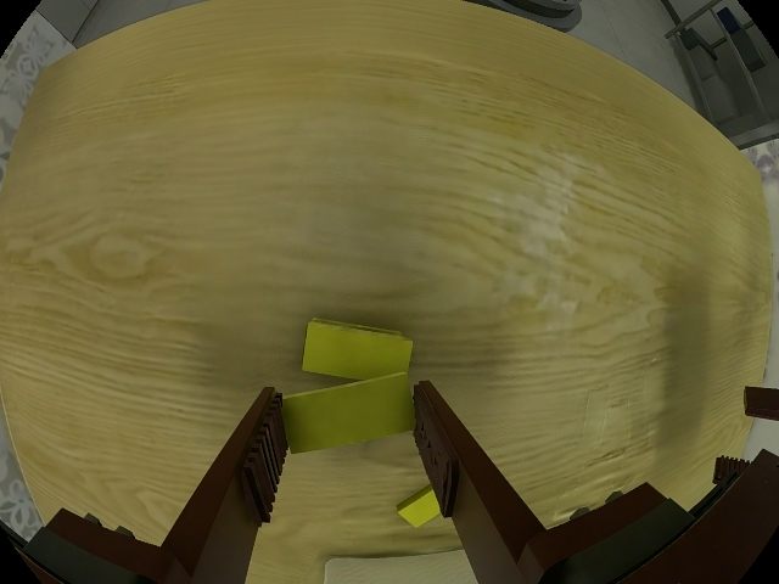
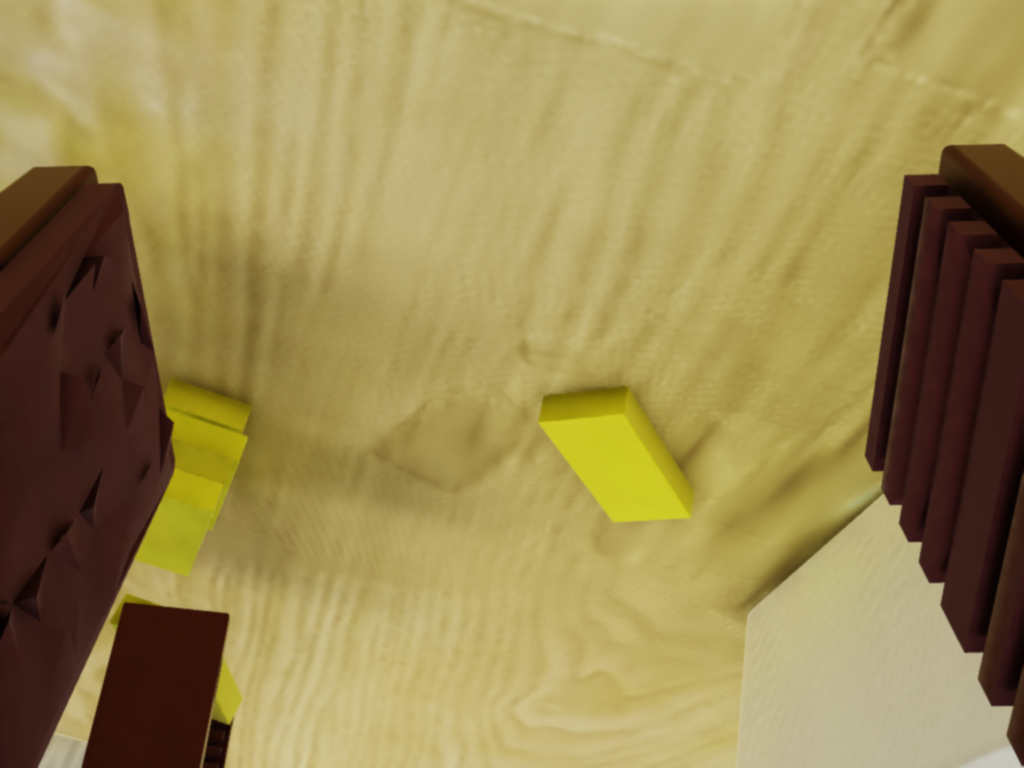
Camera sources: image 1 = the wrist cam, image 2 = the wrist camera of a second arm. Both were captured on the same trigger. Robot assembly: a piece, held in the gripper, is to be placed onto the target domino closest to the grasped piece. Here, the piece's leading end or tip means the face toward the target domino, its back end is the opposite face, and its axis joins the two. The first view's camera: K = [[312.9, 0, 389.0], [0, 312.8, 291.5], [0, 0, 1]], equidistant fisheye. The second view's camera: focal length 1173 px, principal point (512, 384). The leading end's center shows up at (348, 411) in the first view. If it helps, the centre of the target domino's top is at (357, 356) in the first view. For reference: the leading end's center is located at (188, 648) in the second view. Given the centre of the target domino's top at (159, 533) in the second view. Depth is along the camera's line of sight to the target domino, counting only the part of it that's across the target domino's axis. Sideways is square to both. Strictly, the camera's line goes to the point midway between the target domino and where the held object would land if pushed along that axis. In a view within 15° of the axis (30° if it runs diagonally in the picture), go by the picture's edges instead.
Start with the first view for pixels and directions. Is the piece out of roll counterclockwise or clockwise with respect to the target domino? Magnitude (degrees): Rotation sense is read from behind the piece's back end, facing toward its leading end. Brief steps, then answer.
Across its leading end, its midline runs from (287, 422) to (409, 397)
Matched to the target domino, that would run from (286, 400) to (409, 419)
So it's rolled about 21° counterclockwise
Final answer: counterclockwise, 21°

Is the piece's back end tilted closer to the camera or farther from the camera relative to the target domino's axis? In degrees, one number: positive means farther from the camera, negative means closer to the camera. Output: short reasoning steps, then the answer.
If it were straight, the piece would be seen about 23° from end-on
It's seen about 13° from end-on
Its back end leans 23 - 13 = 10° closer to the camera, so its leading end points farther from the camera
Final answer: -10

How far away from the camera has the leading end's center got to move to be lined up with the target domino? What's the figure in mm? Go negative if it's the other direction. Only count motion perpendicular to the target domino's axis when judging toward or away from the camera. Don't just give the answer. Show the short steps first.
The first view: leading end at (348, 411), target domino at (357, 356)
The second view: leading end at (188, 648), target domino at (159, 533)
Let g be the gap along the axis, d the offset away from the first view's camera, and s the offset to the right in the first view
s ≈ -3.1 mm
In the first view it looks 20.0 mm out along the axis: 0.22 g + 0.97 d + 0.05 s = 20.0
In the second view it looks 23.0 mm out along the axis: 0.93 g - 0.06 d - 0.36 s = 23.0
Solving: g = 24.5 mm, d = 15.2 mm
Final answer: -15.2

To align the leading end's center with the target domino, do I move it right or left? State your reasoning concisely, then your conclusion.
Leading end at (348, 411), target domino at (357, 356)
Gap along the axis ≈ 24.4 mm
Pushed straight on, it lands at (349, 390)
Its miss has a component of 7.3 px left
Scale that way ≈ 2.34 px/mm
Offset = 7.3 / 2.34 = 3.1 mm
Final answer: right
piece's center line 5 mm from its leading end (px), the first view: (347, 414)
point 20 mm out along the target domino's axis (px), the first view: (357, 368)
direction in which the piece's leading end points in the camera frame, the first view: [-0.11, 0.15, 0.98]
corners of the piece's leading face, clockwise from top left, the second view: (125, 592), (207, 621), (243, 698), (171, 672)
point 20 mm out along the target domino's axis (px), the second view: (130, 610)
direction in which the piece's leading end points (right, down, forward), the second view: [0.33, -0.76, 0.56]
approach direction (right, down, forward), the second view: [0.18, -0.82, 0.55]
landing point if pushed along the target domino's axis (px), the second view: (220, 555)

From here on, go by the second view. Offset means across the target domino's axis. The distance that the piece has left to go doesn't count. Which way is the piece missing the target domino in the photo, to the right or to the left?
It's missing it to the right.

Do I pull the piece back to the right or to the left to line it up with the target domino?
left
